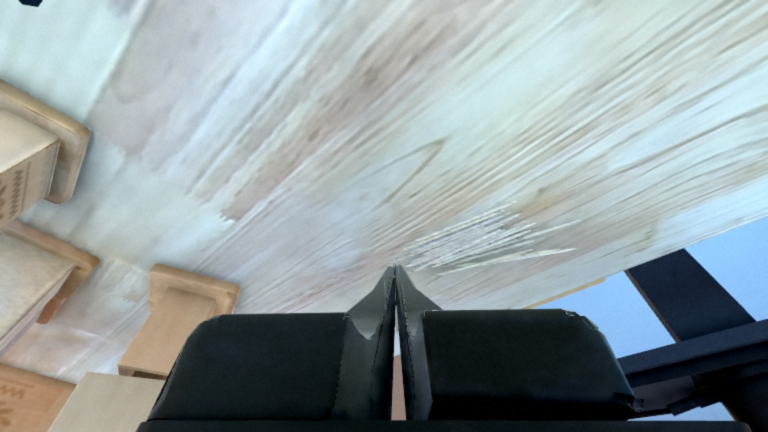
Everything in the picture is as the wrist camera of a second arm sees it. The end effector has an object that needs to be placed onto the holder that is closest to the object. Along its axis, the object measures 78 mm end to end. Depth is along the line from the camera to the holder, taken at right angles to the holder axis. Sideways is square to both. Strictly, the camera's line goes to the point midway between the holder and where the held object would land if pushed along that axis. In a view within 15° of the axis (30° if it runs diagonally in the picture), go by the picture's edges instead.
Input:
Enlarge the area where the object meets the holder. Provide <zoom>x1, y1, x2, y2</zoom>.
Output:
<zoom>60, 282, 210, 432</zoom>
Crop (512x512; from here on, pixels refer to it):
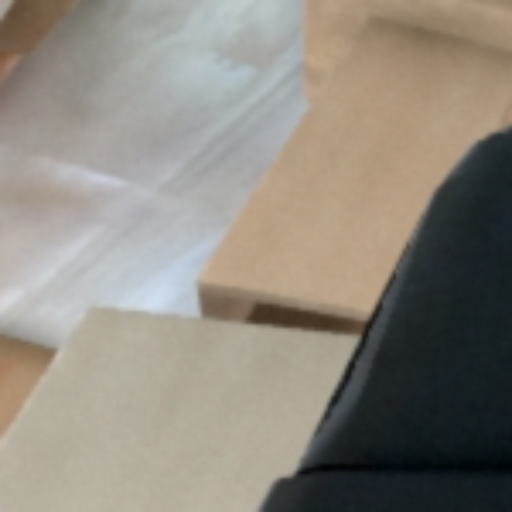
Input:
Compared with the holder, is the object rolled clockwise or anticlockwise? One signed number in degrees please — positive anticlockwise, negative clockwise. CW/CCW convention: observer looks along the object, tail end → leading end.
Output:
-1
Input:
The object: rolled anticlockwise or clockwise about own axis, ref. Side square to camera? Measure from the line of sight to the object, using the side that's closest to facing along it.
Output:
anticlockwise
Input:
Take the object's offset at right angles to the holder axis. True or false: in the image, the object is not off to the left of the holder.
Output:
False
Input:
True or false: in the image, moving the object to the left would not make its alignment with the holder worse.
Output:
False
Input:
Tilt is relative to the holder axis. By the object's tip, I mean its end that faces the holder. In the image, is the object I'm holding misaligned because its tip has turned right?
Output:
No
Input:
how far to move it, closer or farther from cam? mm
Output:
closer, 7.6 mm
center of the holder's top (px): [302, 334]
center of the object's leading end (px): [250, 370]
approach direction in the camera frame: [0.01, -0.65, 0.76]
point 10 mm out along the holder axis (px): [266, 398]
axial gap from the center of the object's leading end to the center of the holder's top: 4.5 mm
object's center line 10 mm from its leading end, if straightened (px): [212, 436]
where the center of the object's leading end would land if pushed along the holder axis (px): [266, 342]
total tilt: 4°
